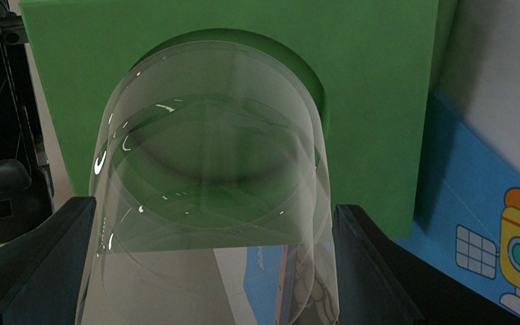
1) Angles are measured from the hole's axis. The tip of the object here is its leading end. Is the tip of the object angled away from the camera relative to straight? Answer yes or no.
yes
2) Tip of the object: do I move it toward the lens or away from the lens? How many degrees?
Toward the lens, 7.0°
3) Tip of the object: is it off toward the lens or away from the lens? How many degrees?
Away from the lens, 7.0°
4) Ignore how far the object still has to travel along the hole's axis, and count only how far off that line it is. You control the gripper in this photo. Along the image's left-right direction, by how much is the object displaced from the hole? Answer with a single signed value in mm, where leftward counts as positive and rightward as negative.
+3.7 mm
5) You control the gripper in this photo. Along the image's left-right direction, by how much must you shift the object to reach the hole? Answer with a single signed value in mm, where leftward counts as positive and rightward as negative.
-3.7 mm
